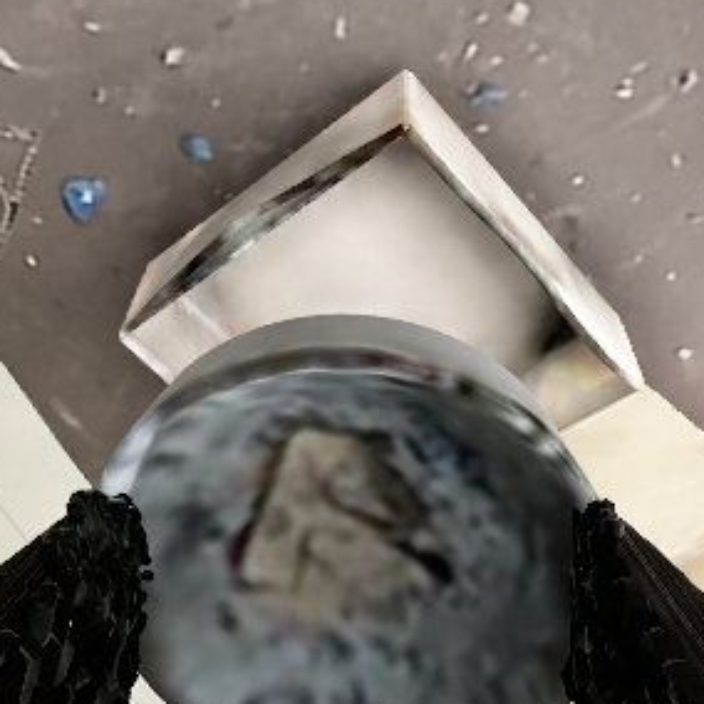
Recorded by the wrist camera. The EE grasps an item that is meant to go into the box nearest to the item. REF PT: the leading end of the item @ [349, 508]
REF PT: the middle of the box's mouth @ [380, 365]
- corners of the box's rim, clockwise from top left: [123, 336], [406, 133], [639, 393], [360, 539]
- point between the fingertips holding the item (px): [351, 548]
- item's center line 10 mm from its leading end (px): [346, 567]
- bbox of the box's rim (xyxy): [123, 133, 639, 539]
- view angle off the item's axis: 35 degrees
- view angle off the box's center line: 40 degrees
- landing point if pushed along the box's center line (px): [359, 343]
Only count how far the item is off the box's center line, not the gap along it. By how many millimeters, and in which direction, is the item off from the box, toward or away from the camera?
4 mm toward the camera
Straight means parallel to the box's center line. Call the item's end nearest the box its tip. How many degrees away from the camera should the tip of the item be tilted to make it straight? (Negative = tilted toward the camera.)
-14°
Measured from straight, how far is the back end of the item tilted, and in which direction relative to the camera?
14°, toward the camera
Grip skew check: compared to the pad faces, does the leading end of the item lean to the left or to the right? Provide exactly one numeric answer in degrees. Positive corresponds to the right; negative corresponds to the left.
0
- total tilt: 14 degrees
